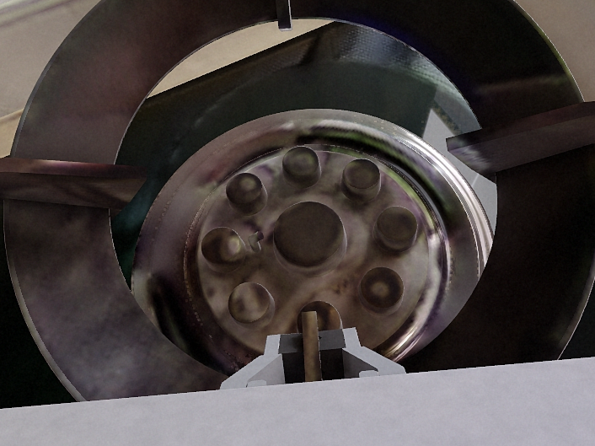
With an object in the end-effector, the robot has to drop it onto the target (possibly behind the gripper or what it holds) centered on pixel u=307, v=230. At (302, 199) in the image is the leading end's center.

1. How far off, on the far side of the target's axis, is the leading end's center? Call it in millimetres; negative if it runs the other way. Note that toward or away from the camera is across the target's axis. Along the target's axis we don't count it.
-0.3
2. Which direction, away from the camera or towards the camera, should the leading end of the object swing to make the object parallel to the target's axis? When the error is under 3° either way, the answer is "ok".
towards
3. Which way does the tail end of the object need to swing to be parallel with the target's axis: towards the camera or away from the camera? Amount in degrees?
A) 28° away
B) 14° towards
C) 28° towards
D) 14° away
D
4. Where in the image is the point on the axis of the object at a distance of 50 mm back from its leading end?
(296, 163)
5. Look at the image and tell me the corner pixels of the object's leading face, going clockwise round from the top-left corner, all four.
(285, 6), (528, 178), (323, 442), (80, 220)
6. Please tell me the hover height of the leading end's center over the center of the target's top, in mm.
36.2 mm
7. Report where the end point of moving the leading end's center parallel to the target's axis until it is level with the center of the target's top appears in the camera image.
(307, 230)
